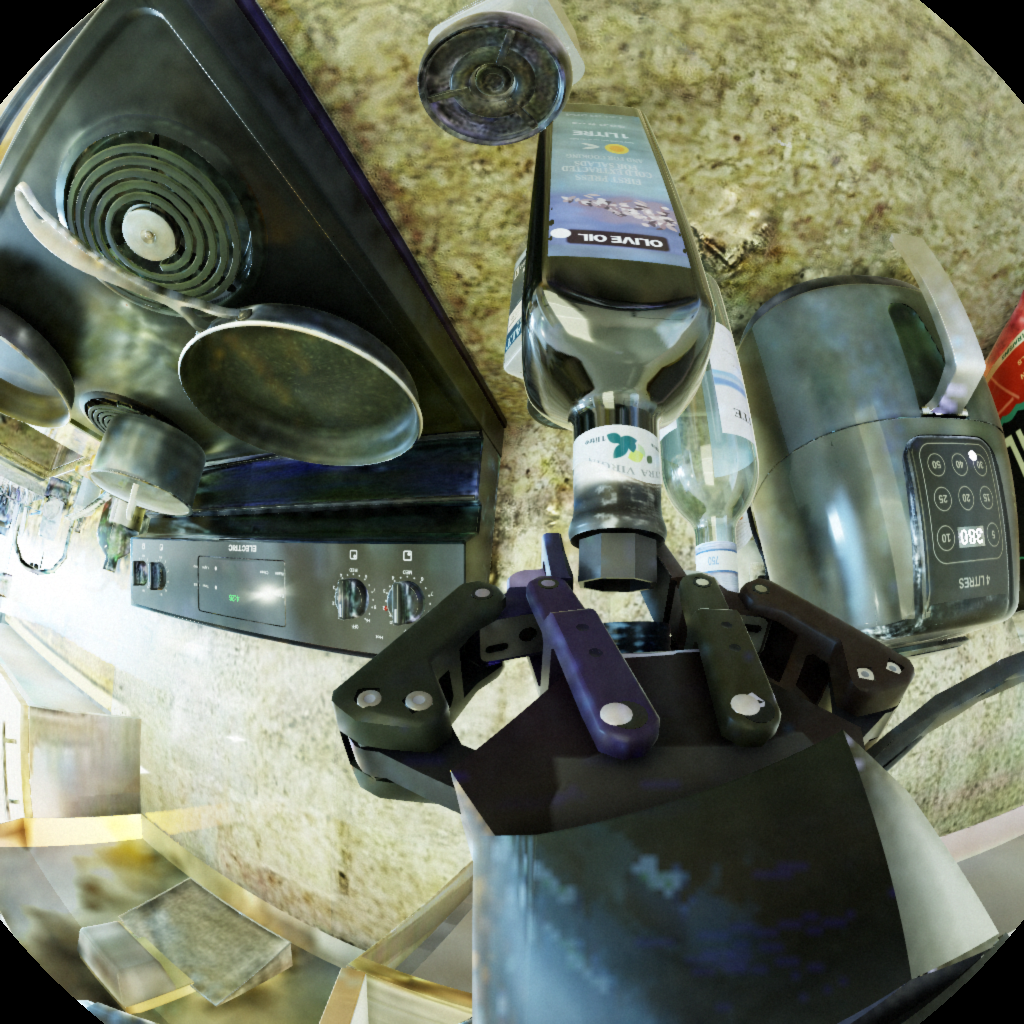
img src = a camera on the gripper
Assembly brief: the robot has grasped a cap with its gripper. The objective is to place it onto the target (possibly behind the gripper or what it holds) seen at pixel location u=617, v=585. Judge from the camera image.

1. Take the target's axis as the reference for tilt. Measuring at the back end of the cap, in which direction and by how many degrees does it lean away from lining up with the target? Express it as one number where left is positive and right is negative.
-3°
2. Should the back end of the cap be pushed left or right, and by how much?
Left, 3°
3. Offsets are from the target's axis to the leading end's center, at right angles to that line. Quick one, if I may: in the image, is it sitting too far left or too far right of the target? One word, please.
right
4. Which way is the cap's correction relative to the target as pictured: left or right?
Left
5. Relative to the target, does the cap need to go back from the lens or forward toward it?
Back from the lens, 5.3 mm.
